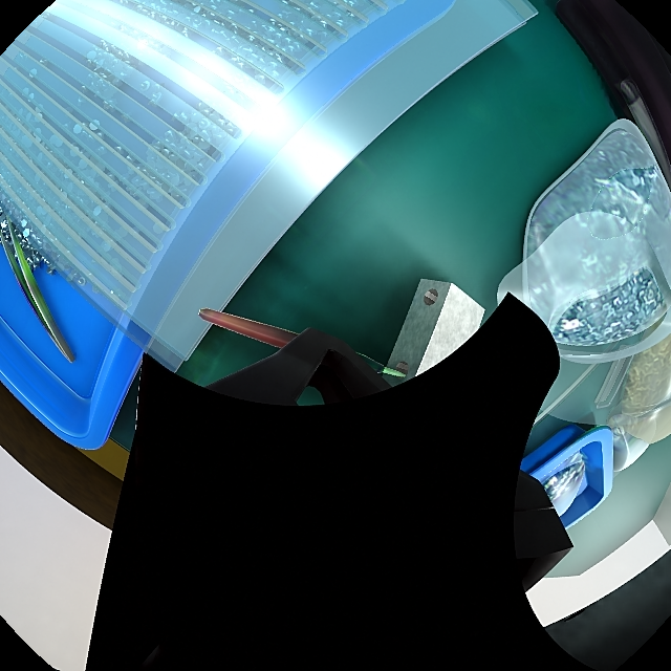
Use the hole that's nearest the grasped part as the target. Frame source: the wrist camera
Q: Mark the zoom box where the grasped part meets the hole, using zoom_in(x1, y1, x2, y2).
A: zoom_in(330, 320, 440, 430)
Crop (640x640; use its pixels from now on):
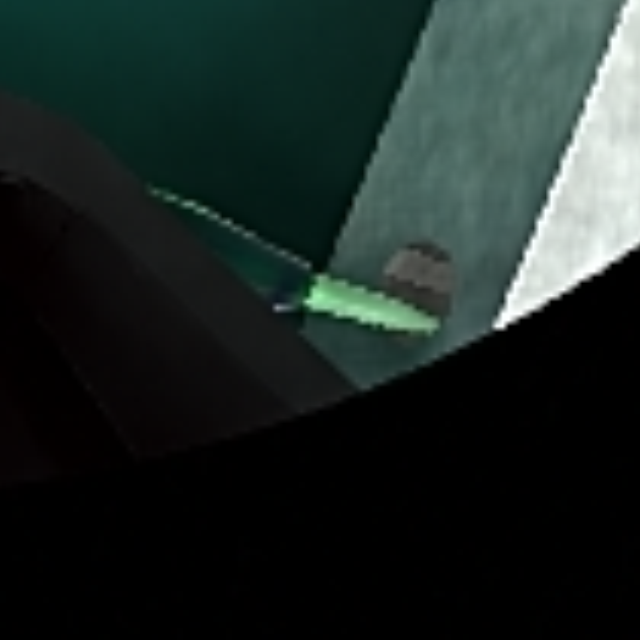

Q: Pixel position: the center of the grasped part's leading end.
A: (431, 325)

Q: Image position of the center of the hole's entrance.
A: (415, 292)

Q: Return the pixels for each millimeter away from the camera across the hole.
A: 10.0

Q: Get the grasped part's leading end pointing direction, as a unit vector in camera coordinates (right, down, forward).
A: [0.81, 0.28, 0.51]

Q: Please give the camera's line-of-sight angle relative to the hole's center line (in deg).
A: 43°

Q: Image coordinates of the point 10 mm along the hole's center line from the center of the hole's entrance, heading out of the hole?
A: (322, 260)

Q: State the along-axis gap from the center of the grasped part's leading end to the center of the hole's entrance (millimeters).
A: 2.5 mm

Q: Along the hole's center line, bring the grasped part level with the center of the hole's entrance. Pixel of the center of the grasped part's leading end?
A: (453, 332)

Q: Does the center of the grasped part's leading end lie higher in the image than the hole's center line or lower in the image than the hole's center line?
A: lower

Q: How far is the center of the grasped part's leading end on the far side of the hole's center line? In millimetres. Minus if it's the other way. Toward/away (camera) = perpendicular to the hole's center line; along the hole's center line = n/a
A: -4.8

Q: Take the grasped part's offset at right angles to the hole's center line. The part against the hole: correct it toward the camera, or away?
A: away

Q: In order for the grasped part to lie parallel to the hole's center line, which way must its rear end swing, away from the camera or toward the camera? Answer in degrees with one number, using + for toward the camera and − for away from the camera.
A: 3
